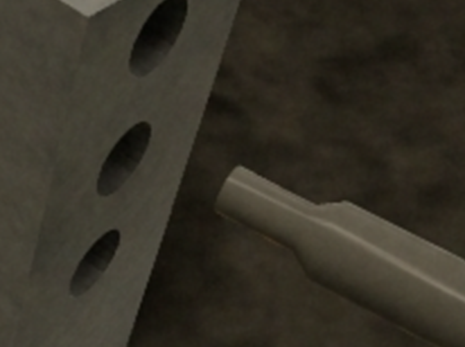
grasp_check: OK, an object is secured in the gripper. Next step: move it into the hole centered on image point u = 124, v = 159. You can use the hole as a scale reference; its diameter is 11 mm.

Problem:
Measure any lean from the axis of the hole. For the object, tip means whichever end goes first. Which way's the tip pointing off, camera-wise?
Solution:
Toward the camera.

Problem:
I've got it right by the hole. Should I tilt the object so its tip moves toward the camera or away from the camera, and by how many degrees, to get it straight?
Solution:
Tip away from the camera, 2.8°

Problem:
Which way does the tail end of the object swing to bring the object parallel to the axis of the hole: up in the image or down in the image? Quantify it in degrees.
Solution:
5.2° down

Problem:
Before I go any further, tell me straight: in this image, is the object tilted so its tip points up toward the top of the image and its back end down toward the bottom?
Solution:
No

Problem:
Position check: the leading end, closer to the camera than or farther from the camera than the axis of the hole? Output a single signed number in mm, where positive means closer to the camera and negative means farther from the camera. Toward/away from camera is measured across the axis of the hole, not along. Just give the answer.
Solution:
+7.1

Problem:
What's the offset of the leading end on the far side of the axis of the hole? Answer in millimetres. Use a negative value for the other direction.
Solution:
-7.1
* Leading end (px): [227, 188]
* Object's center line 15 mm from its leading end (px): [342, 248]
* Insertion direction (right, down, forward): [-0.81, -0.53, 0.27]
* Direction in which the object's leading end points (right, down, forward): [-0.86, -0.45, 0.23]
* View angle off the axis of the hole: 69.8°
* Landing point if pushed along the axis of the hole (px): [123, 122]
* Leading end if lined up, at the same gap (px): [222, 223]
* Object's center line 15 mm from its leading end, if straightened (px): [335, 258]
